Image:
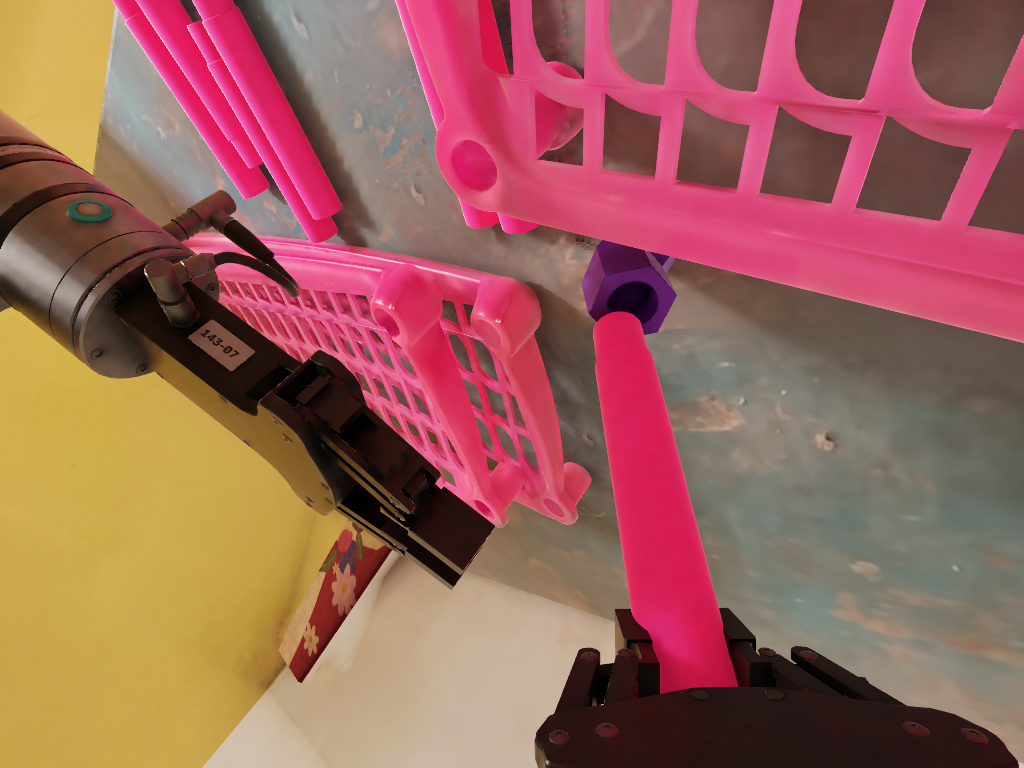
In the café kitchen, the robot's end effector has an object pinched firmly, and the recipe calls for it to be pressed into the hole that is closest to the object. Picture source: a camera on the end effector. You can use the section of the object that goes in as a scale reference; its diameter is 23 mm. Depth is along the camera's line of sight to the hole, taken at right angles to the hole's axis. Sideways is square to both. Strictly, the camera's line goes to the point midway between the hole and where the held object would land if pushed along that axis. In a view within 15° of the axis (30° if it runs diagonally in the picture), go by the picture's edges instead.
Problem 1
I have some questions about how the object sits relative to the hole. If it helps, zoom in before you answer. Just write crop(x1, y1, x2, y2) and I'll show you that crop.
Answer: crop(490, 160, 760, 430)
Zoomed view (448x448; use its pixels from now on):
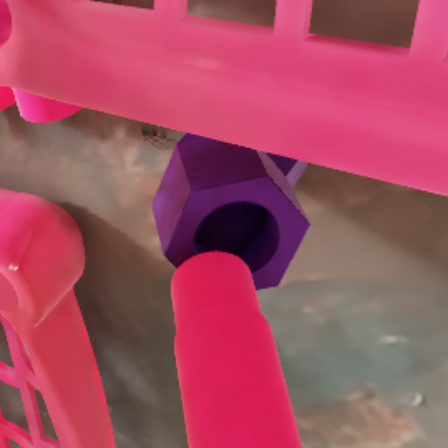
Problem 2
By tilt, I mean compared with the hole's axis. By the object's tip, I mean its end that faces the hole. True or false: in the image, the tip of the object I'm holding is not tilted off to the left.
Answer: True
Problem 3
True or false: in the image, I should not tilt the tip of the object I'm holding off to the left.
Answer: False
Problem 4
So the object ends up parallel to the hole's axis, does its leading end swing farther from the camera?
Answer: Yes
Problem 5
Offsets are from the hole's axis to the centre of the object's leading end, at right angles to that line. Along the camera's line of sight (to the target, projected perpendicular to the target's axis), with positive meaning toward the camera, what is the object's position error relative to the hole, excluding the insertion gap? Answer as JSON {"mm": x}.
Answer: {"mm": -8}
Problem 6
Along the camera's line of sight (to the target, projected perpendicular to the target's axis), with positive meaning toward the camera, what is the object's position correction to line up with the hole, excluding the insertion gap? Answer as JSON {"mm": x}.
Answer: {"mm": 8}
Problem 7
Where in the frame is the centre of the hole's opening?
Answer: [236, 240]
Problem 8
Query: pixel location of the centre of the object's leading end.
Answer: [210, 281]
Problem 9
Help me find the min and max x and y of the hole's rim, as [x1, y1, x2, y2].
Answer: [193, 201, 279, 278]
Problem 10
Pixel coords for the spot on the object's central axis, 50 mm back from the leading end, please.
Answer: [237, 410]
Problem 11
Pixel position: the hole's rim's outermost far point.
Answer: [247, 275]
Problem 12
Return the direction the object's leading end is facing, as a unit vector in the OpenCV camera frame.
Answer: [0.00, -0.70, 0.71]
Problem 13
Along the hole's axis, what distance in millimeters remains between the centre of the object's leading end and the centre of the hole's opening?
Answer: 4 mm
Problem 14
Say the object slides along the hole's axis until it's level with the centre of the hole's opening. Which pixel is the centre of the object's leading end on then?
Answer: [208, 274]
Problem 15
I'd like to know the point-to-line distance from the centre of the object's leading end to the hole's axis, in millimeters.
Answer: 13 mm
